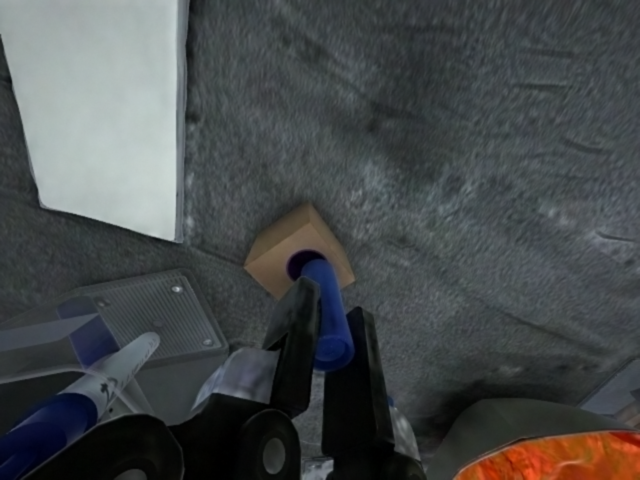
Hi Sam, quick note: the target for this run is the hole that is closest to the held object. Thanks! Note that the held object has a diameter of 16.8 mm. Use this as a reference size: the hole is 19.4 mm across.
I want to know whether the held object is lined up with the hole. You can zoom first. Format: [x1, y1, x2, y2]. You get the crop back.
[220, 210, 400, 390]
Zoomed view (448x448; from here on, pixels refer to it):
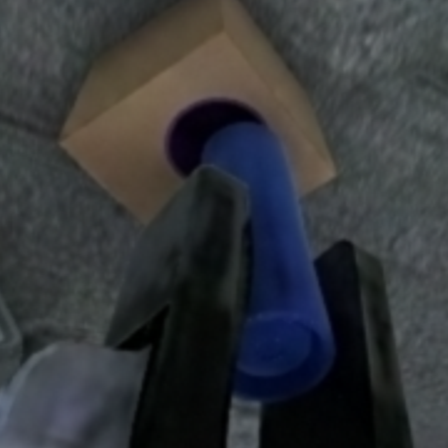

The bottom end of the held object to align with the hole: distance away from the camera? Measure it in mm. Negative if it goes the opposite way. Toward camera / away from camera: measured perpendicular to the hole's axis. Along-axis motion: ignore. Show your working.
Leading end at (243, 158), hole at (218, 145)
Gap along the axis ≈ 2.5 mm
Pushed straight in, it lands at (242, 151)
Its miss has a component of 8.8 px farther from the camera
Scale that way ≈ 4.26 px/mm
Offset = 8.8 / 4.26 = 2.1 mm
Answer: -2.1

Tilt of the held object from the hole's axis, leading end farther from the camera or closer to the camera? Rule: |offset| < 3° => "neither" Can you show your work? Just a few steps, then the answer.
Leading end at (243, 158)
30 mm back along its center line: (259, 271)
If it were straight, that would be at (257, 272)
The difference has a component of 1.2 px closer to the camera
At about 5.14 px/mm, that's 1.2 / 5.14 = 0.2 mm
Its tail end leans asin(0.2 / 30) = 0° that way
Answer: neither

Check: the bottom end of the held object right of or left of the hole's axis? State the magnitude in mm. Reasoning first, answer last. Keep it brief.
Leading end at (243, 158), hole at (218, 145)
Gap along the axis ≈ 2.5 mm
Pushed straight in, it lands at (242, 151)
Its miss has a component of 23.9 px right
Scale that way ≈ 5.01 px/mm
Offset = 23.9 / 5.01 = 4.8 mm
Answer: 4.8 mm right

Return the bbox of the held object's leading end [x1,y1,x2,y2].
[201, 121, 285, 193]

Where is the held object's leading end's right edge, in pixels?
(285, 154)

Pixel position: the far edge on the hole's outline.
(222, 185)

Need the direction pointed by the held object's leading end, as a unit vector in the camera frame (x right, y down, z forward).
[-0.09, -0.41, 0.91]

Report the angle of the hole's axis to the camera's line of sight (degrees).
32
